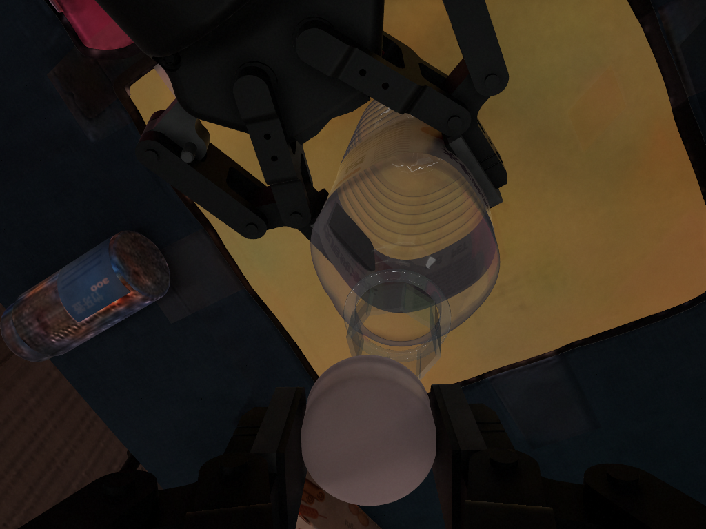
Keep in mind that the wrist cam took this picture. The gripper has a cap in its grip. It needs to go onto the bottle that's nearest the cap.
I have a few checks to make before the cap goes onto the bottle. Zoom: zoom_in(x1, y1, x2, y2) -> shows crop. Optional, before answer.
zoom_in(210, 230, 490, 510)
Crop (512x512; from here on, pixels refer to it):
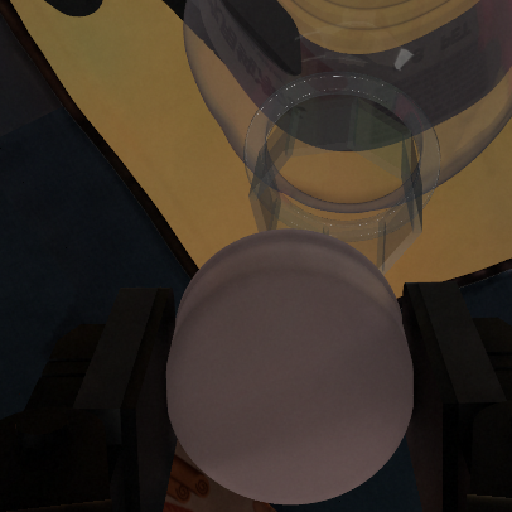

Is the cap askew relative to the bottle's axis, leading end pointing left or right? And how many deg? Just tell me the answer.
4° left

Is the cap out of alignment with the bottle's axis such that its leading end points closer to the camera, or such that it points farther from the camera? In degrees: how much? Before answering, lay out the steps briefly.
If it were straight, the cap would be seen about 41° from end-on
It's seen about 24° from end-on
Its back end leans 41 - 24 = 17° closer to the camera, so its leading end points farther from the camera
Answer: 17° farther

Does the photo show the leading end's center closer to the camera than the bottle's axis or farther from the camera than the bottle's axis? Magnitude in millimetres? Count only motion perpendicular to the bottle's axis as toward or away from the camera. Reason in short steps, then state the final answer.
Leading end at (289, 338), bottle at (335, 214)
Gap along the axis ≈ 19.9 mm
Pushed straight on, it lands at (303, 252)
Its miss has a component of 42.2 px farther from the camera
Scale that way ≈ 5.35 px/mm
Offset = 42.2 / 5.35 = 7.9 mm
Answer: 7.9 mm farther

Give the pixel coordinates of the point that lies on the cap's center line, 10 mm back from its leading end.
(289, 369)

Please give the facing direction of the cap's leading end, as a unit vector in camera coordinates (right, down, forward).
[0.02, -0.18, 0.98]
